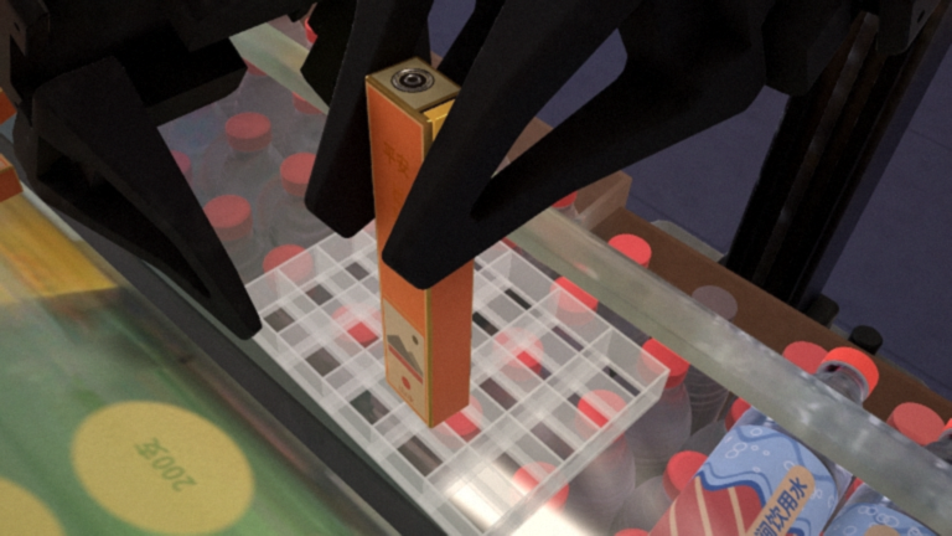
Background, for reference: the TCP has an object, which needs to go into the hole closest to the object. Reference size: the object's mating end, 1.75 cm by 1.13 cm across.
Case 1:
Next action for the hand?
Swing the object's rear end 2.4° right and 2.8° closer to the camera, pivoting on its leading end. Twist it 6.5° counterclockwise, as seen from its rear end. Shift the object 1.4 mm left and 1.6 mm farther from the camera. Then guide it straight in.
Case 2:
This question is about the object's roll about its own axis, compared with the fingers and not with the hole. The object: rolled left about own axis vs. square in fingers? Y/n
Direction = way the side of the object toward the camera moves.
yes
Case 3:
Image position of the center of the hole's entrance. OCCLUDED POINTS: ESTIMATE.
[419, 435]
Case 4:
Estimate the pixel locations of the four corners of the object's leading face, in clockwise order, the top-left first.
[384, 381], [424, 358], [470, 405], [430, 431]
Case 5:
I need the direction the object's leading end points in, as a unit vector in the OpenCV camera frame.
[-0.03, 0.72, 0.70]
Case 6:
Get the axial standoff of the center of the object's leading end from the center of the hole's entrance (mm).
20.1 mm
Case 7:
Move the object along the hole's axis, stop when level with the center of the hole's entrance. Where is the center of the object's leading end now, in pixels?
[425, 441]
